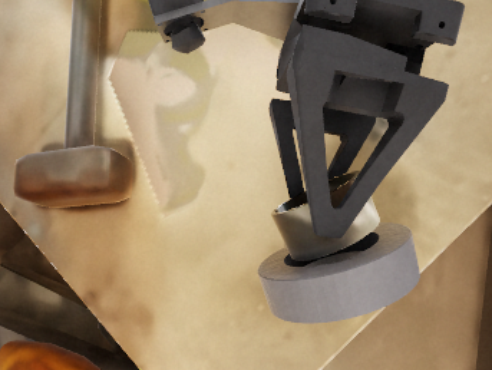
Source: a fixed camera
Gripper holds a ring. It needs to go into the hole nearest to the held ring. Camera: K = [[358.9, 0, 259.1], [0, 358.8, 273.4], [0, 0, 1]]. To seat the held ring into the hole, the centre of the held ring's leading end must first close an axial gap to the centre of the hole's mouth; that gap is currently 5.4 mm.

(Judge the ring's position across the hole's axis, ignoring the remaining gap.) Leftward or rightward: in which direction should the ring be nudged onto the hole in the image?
Leftward
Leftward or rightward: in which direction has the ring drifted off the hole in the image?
Rightward
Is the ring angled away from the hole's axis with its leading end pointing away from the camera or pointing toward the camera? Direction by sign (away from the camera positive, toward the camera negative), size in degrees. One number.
1
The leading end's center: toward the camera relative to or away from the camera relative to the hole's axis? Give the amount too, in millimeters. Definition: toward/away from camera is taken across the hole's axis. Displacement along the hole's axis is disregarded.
Hard to tell from this view: probably between 5.0 mm toward and 9.0 mm away. A closer look or another angle would help.
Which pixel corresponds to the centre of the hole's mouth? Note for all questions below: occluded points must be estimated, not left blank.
(329, 247)
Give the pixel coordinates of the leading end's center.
(333, 238)
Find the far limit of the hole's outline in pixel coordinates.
(327, 236)
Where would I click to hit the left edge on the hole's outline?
(283, 260)
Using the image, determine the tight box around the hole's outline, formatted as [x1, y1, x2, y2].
[284, 231, 378, 266]
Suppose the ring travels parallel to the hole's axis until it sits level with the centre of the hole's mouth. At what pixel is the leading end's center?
(336, 246)
